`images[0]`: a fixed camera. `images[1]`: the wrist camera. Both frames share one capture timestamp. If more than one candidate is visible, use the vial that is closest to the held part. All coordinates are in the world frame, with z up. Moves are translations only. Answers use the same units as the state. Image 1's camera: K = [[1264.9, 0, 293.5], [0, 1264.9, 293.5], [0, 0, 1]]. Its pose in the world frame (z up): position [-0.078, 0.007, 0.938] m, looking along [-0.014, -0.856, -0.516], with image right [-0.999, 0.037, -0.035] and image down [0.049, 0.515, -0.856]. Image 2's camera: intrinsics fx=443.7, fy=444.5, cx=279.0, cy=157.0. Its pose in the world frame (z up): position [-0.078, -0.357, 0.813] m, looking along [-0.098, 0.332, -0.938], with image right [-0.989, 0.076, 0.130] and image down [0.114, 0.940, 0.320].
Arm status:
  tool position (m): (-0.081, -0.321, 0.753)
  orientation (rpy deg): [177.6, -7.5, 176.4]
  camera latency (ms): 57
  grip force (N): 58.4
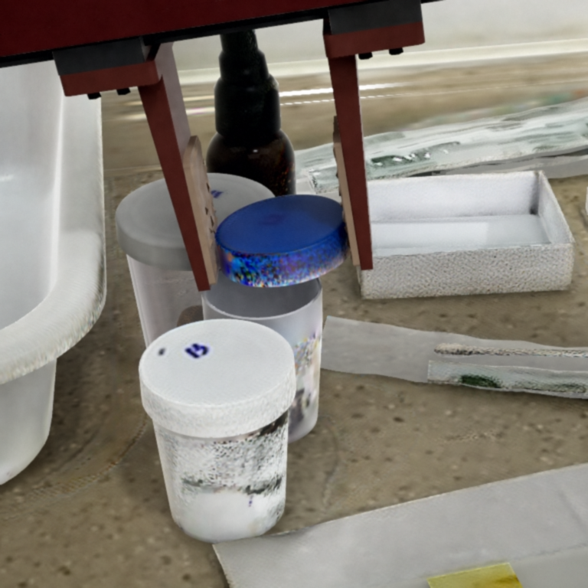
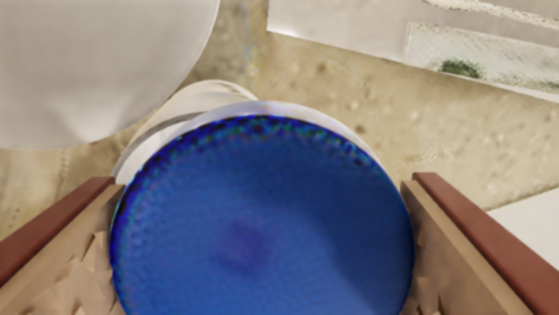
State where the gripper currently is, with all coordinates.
(-0.081, -0.321, 0.753)
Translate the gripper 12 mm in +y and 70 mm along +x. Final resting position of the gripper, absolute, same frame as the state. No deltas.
(-0.011, -0.309, 0.753)
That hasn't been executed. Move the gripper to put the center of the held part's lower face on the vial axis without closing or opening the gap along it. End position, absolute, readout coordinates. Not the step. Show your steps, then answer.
Now at (-0.081, -0.321, 0.753)
Move by (0.008, 0.001, 0.000)
x: -0.081 + 0.008 = -0.073
y: -0.321 + 0.001 = -0.320
z: 0.753 + 0.000 = 0.753
Answer: (-0.073, -0.320, 0.753)
